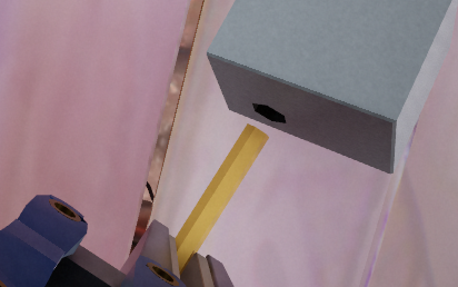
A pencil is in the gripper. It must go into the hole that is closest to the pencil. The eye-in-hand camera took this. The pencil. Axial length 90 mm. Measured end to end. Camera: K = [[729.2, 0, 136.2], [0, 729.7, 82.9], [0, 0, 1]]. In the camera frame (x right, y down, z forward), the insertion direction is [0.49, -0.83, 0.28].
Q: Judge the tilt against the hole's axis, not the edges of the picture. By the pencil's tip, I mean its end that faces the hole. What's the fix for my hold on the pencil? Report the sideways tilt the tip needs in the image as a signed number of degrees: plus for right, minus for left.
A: -4.7°
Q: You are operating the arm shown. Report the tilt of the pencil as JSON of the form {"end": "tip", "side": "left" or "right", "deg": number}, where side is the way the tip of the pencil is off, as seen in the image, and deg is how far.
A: {"end": "tip", "side": "right", "deg": 4.7}
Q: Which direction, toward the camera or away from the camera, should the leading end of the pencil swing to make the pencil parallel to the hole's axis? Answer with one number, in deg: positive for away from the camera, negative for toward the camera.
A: 10.7
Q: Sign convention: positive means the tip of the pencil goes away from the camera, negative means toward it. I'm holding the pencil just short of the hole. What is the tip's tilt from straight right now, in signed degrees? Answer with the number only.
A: -10.7
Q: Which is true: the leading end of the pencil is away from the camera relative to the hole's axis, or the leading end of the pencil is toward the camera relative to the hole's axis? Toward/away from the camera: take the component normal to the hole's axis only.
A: toward
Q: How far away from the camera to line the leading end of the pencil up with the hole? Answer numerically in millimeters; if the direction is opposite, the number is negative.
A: 2.7
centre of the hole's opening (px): (269, 113)
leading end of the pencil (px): (258, 130)
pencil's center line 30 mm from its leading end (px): (192, 234)
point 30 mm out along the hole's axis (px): (214, 218)
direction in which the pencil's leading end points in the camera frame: [0.54, -0.84, 0.08]
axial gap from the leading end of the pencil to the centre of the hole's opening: 6.1 mm
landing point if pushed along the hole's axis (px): (269, 109)
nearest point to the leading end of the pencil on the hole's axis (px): (258, 134)
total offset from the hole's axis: 2.7 mm
